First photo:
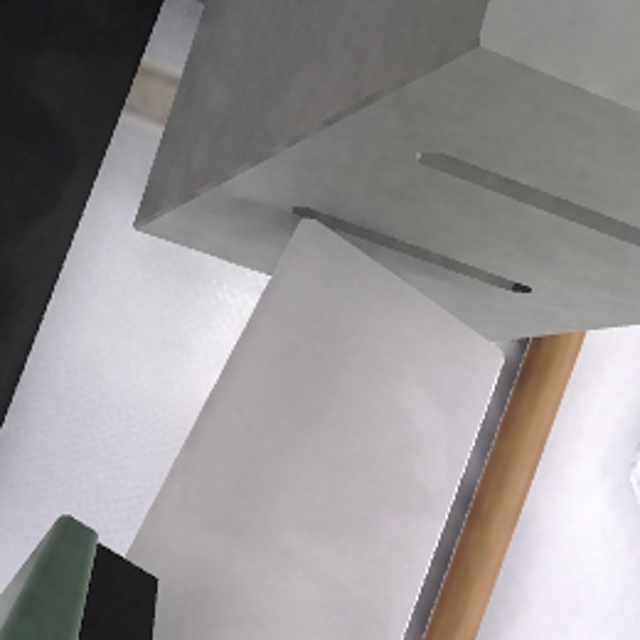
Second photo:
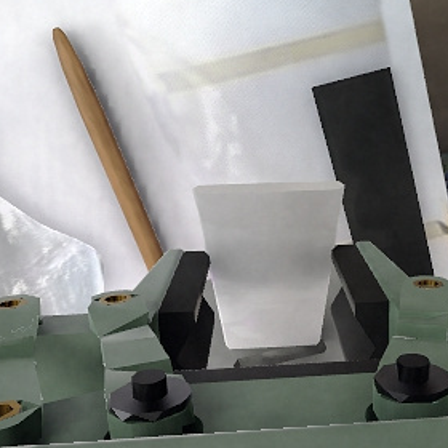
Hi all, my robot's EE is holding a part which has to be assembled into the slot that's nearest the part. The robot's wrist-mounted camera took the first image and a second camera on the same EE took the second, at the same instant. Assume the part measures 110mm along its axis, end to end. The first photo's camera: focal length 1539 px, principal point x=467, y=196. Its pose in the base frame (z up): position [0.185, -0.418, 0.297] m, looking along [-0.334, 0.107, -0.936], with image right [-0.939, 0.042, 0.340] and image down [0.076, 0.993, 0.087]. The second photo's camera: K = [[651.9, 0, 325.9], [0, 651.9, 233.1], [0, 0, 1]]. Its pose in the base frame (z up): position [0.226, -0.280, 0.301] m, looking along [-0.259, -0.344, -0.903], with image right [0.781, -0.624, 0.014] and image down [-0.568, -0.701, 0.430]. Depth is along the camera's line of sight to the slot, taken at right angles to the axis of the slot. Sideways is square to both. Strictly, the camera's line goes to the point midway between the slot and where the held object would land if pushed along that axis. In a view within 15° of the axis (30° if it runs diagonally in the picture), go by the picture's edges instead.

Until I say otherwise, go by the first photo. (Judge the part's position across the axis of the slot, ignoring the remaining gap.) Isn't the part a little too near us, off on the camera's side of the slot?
No
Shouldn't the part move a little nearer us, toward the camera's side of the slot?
Yes
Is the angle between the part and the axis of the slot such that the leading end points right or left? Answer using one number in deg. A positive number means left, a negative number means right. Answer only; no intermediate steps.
-7
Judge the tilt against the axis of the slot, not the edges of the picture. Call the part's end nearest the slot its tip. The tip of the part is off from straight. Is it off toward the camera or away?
away
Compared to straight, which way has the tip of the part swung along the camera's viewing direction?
Away from the camera
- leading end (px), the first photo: x=405, y=290
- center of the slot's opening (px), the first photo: x=414, y=251
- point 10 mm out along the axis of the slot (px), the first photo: x=395, y=319
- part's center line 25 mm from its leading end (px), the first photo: x=344, y=430
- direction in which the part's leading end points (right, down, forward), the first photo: [0.29, -0.68, 0.67]
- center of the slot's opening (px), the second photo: x=280, y=355
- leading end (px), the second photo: x=273, y=343
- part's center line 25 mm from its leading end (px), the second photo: x=272, y=319
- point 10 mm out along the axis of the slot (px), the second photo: x=272, y=339
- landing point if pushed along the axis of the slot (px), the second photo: x=277, y=351
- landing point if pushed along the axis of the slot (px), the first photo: x=414, y=255
